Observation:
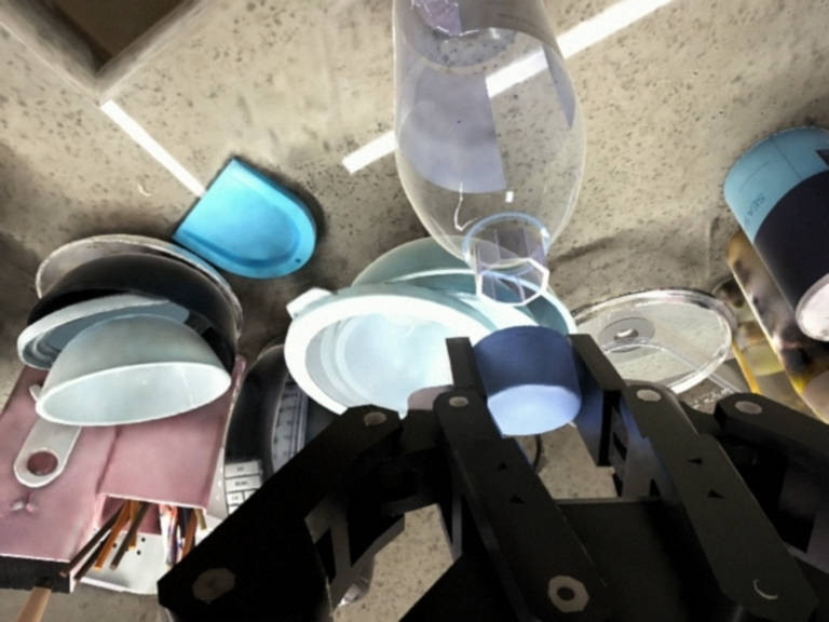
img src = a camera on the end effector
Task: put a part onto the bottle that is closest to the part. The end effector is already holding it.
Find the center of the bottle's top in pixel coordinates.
(512, 283)
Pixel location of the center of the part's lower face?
(518, 356)
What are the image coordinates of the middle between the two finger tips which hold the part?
(515, 365)
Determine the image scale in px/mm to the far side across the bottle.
2.0
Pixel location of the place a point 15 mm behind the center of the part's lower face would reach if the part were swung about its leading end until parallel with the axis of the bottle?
(526, 400)
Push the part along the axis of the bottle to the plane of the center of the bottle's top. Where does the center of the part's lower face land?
(506, 281)
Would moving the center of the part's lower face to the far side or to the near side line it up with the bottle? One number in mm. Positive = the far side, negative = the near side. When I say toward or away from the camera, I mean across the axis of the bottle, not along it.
2
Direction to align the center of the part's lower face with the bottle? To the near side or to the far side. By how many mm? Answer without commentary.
far side, 2 mm
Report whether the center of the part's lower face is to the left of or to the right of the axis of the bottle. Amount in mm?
left, 2 mm
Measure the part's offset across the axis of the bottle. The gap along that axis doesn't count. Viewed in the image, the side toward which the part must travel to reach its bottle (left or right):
Right
